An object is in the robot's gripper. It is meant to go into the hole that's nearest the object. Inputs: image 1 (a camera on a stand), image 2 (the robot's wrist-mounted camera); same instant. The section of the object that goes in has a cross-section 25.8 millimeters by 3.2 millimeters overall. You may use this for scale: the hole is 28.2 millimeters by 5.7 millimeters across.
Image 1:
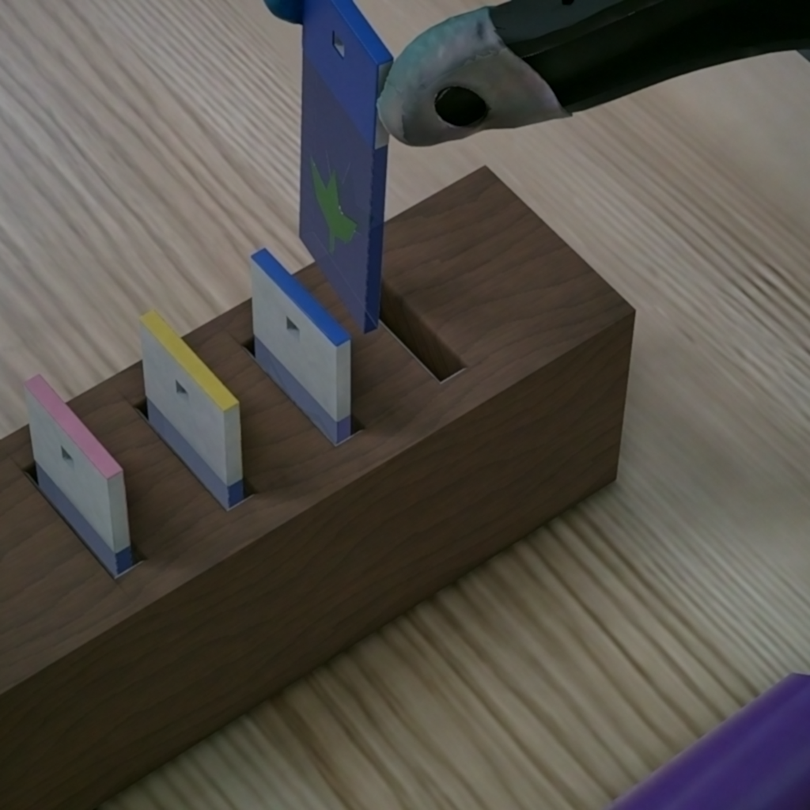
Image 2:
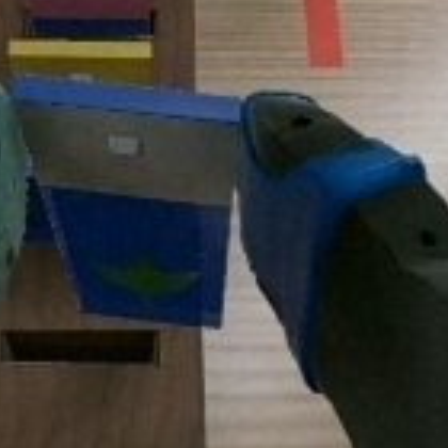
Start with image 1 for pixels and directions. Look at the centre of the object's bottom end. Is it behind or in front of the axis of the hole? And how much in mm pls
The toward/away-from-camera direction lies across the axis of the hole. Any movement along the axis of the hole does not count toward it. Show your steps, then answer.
Image 1: leading end at (338, 282), hole at (406, 325)
Image 2: leading end at (152, 314), hole at (77, 348)
Let g be the gap along the axis, d the offset away from image 1's camera, and s the offset to the right in image 1
s ≈ -12.8 mm
In image 1 it looks 7.7 mm out along the axis: 0.63 g + 0.78 d + 0.01 s = 7.7
In image 2 it looks 3.4 mm out along the axis: 0.28 g - 0.73 d - 0.62 s = 3.4
Solving: g = 3.2 mm, d = 7.4 mm
Final answer: behind, 7.4 mm
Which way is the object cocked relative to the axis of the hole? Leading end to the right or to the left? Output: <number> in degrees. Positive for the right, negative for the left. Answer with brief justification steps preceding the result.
Leading end at (338, 282)
50 mm back along its center line: (344, 109)
If it were straight, that would be at (336, 97)
The difference has a component of 7.8 px to the right
At about 5.76 px/mm, that's 7.8 / 5.76 = 1.4 mm
Its rear end leans asin(1.4 / 50) = 2° that way, so its leading end points to the left
Final answer: -2
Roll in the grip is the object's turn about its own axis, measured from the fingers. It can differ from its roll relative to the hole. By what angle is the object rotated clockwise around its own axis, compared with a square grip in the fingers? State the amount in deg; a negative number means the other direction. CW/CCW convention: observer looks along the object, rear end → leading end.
7
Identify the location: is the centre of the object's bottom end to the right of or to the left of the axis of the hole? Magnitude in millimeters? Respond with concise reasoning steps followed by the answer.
Leading end at (338, 282), hole at (406, 325)
Gap along the axis ≈ 3.3 mm
Pushed straight in, it lands at (338, 294)
Its miss has a component of 68.2 px to the left
Scale that way ≈ 5.34 px/mm
Offset = 68.2 / 5.34 = 12.8 mm
Final answer: left, 12.8 mm
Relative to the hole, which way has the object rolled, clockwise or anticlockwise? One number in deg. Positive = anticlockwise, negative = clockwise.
-8
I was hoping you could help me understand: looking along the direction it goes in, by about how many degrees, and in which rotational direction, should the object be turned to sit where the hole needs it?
8° counterclockwise
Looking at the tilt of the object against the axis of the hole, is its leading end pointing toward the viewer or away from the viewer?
away
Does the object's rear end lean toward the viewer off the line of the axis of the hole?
yes
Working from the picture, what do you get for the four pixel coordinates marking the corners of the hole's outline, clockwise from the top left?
(346, 285), (373, 269), (467, 365), (439, 382)
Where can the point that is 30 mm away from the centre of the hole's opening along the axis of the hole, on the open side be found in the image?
(408, 219)
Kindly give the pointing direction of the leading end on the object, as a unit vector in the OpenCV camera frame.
[-0.04, 0.57, 0.82]
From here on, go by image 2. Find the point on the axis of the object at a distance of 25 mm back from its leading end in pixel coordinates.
(145, 264)
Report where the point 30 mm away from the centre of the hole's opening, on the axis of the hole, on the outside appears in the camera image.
(66, 295)
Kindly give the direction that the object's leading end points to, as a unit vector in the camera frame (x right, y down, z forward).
[-0.06, 0.52, 0.85]
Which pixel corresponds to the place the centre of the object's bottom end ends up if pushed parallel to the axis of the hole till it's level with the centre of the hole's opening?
(151, 319)
